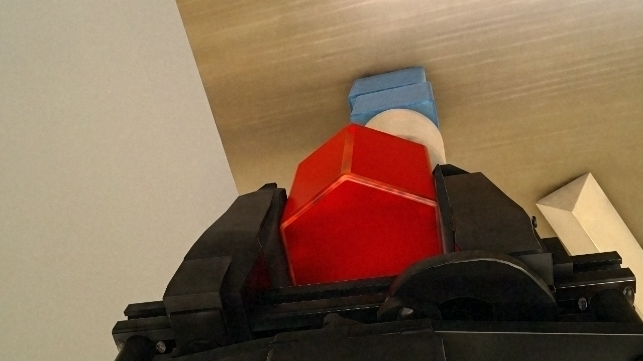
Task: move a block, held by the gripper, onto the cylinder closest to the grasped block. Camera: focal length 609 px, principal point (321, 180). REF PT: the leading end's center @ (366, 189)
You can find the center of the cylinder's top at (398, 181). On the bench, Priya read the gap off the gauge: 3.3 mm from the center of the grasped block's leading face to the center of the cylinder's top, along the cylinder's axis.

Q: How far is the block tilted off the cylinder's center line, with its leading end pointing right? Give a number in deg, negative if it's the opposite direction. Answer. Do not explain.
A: -3
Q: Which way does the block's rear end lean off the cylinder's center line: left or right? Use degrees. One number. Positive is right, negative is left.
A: +3
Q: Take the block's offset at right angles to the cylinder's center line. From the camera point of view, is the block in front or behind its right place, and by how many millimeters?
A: Behind, 2 mm
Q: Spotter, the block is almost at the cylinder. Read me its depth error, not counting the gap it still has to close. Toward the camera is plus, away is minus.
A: -2 mm
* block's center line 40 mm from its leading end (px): (362, 256)
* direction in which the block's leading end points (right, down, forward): [0.09, -0.38, 0.92]
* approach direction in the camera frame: [0.14, -0.38, 0.91]
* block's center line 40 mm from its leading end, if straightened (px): (353, 255)
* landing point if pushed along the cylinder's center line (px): (367, 184)
